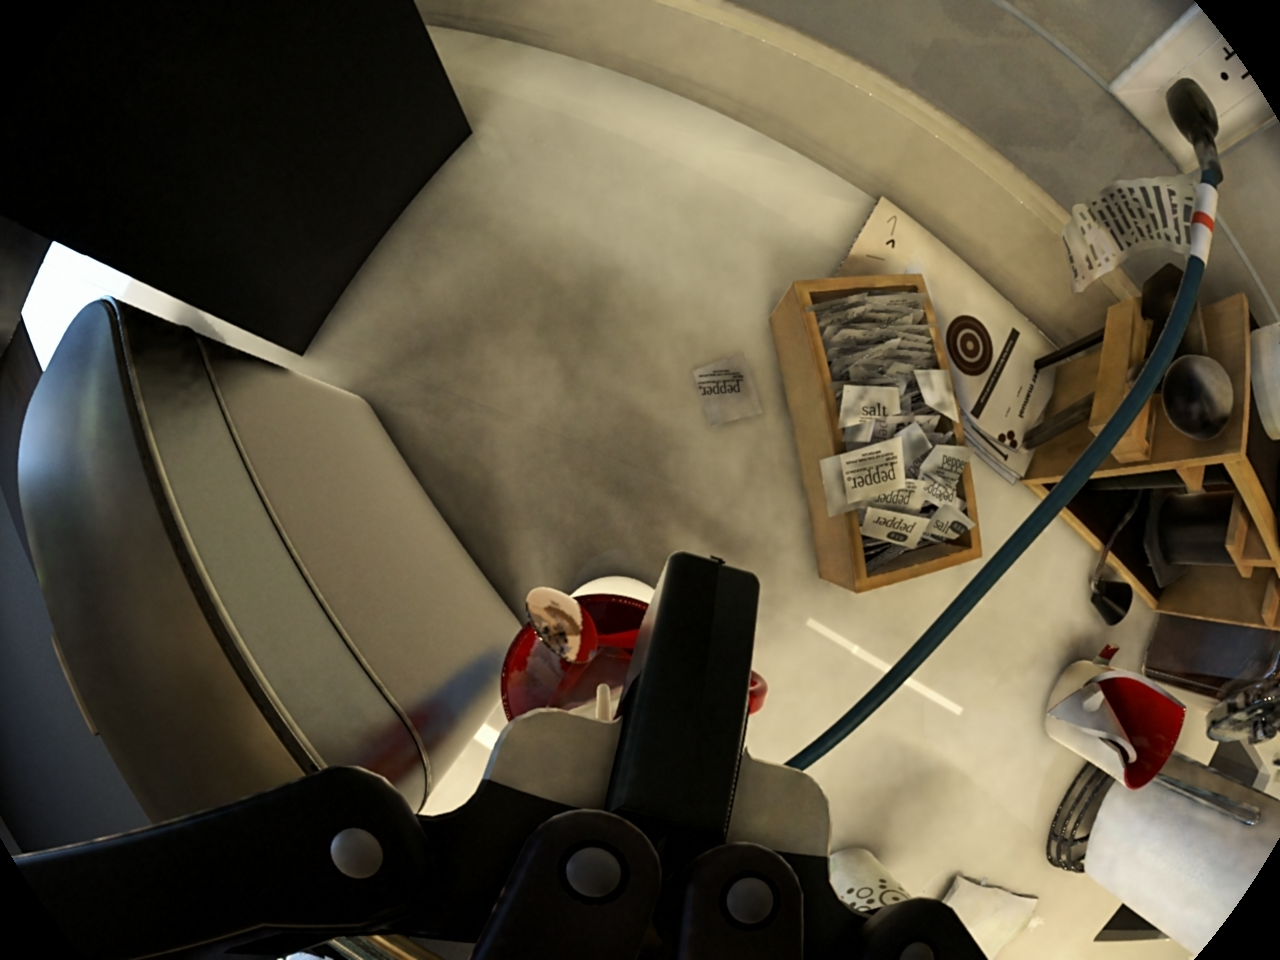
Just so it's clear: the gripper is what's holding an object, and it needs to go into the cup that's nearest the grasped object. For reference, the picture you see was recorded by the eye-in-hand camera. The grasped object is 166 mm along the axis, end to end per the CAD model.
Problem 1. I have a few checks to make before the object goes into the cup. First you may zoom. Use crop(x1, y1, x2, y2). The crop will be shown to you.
crop(470, 490, 840, 860)
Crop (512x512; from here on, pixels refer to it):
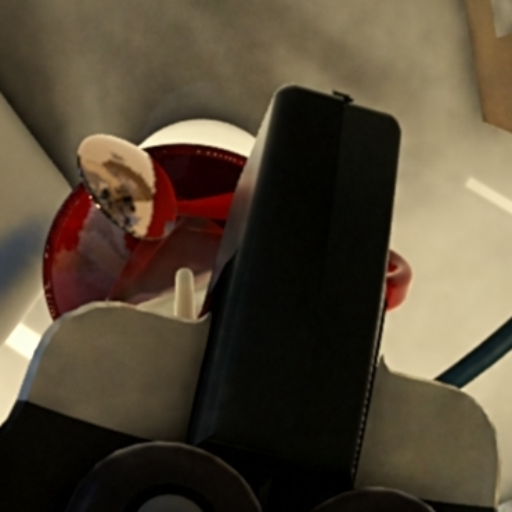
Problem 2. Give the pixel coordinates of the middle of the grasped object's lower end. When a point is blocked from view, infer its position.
(184, 275)
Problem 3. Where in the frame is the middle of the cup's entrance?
(185, 286)
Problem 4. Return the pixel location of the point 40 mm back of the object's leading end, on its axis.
(184, 309)
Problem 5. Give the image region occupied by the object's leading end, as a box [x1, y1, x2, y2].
[176, 267, 192, 282]
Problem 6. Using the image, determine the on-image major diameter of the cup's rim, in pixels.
274 px
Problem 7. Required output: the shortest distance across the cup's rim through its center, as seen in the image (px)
245 px
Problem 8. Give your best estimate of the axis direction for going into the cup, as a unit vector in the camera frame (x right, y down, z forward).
[0.01, 0.05, 1.00]
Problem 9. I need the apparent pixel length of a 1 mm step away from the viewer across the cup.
3.0
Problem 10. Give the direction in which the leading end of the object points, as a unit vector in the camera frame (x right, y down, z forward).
[-0.07, 0.20, 0.98]
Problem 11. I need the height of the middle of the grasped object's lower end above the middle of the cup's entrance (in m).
0.007 m
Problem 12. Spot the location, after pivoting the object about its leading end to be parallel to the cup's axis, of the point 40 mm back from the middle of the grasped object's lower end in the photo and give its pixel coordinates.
(172, 332)
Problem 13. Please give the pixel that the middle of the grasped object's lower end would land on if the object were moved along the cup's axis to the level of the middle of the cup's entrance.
(186, 267)
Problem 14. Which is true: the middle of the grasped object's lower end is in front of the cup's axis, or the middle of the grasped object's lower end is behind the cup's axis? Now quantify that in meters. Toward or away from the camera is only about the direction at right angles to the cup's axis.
In front, 0.006 m
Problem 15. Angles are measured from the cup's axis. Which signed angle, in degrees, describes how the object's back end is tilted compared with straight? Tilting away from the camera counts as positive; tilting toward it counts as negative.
-9°
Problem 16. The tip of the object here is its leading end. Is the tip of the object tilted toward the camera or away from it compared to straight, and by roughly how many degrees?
Away from the camera, 9°
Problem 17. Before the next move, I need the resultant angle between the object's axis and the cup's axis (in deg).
10°
